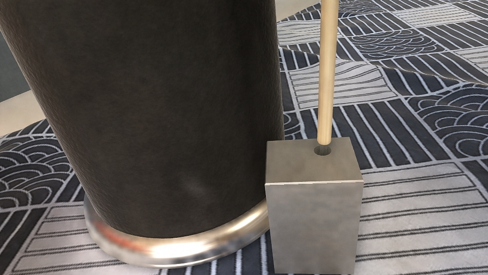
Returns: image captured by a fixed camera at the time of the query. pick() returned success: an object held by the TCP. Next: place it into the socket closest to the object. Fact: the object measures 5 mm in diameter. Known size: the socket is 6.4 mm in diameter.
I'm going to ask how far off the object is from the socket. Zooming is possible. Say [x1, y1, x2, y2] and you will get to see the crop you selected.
[270, 60, 400, 190]
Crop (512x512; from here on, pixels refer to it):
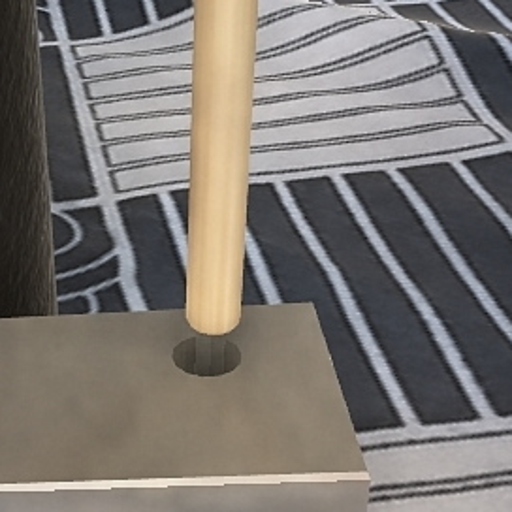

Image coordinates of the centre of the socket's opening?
x=206, y=355

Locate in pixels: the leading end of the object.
x=212, y=322

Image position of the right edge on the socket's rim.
x=242, y=356

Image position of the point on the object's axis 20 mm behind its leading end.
x=220, y=131

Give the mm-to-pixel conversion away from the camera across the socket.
6.4

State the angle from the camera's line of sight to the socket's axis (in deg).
53 degrees

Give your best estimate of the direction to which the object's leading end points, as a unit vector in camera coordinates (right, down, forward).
[0.11, 0.81, 0.58]

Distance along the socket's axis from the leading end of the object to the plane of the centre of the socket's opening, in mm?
2 mm

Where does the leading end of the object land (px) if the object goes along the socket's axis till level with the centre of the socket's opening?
x=212, y=343

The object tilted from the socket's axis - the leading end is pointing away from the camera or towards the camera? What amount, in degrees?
Away, 2 degrees

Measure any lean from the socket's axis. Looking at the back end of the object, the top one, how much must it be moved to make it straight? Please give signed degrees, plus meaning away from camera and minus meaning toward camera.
+2°

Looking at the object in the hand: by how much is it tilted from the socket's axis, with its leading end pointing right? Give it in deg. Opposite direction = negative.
-1

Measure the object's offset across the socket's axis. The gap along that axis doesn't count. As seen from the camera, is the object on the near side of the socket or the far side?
far
